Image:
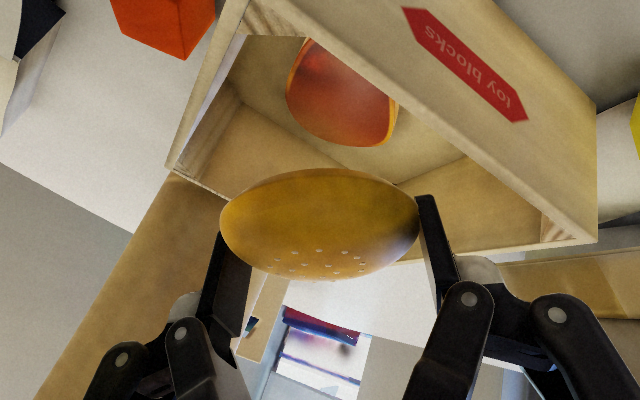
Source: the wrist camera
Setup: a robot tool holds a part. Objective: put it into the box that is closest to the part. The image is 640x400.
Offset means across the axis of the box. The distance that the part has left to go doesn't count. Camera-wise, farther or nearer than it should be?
Nearer
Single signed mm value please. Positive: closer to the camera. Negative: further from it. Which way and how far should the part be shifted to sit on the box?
-6
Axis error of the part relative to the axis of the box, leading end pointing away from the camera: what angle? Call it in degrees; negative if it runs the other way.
8
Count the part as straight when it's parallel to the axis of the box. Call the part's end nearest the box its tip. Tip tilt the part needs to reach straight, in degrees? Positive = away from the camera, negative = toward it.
-8°
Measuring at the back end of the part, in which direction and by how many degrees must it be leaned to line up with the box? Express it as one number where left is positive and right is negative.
+20°
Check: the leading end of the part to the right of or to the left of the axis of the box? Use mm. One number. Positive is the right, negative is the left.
-2
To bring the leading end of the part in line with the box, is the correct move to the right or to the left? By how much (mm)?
2 mm right
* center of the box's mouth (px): (332, 196)
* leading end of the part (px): (320, 217)
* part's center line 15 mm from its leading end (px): (322, 253)
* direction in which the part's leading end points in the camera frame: [-0.05, -0.85, 0.52]
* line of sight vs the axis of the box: 64°
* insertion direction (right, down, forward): [0.31, -0.85, 0.42]
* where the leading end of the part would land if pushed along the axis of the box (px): (330, 188)
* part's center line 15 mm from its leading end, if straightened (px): (307, 253)
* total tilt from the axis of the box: 21°
